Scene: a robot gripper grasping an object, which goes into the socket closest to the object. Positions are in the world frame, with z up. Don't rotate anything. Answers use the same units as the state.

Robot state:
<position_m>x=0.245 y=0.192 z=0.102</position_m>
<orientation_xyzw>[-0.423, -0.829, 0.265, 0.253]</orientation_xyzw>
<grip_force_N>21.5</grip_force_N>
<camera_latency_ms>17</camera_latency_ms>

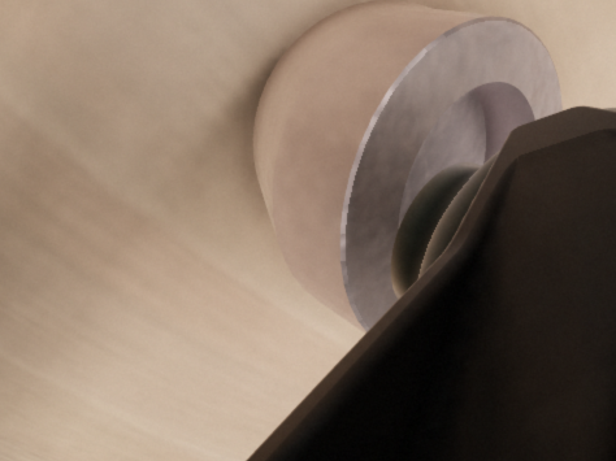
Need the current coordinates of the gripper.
x=0.245 y=0.192 z=0.102

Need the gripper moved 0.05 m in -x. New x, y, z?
x=0.195 y=0.192 z=0.102
